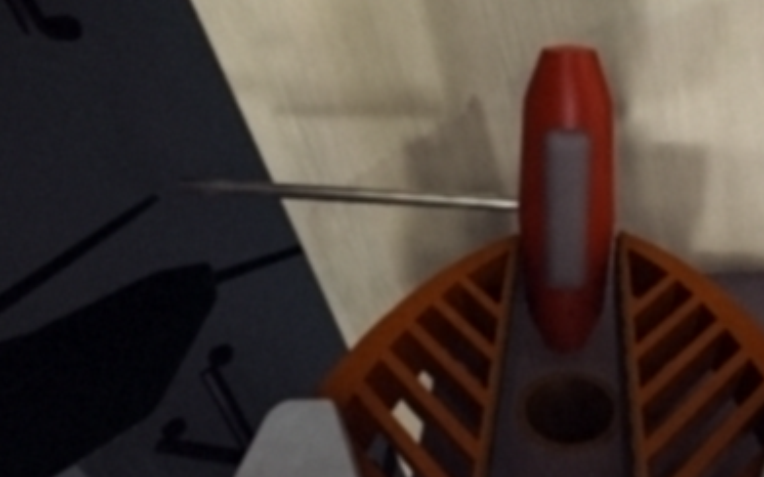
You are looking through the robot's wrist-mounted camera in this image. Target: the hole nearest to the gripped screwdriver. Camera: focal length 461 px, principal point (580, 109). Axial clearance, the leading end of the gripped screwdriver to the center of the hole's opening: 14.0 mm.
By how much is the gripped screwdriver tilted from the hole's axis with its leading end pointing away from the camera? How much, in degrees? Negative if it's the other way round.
-1
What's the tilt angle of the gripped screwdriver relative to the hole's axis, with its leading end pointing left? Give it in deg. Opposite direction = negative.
-1
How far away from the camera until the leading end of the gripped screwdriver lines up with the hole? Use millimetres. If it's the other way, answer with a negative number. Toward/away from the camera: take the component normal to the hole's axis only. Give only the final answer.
-9
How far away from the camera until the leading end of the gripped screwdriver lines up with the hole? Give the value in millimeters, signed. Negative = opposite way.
-9
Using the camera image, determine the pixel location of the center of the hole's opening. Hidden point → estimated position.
(569, 408)
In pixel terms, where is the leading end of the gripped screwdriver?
(564, 343)
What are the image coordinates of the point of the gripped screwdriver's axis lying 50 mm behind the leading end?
(567, 185)
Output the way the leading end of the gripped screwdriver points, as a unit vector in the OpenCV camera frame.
[-0.02, 0.95, 0.32]
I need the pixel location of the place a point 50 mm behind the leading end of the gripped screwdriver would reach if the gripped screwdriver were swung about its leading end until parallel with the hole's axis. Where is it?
(570, 187)
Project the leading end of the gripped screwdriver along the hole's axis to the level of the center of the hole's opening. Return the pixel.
(563, 380)
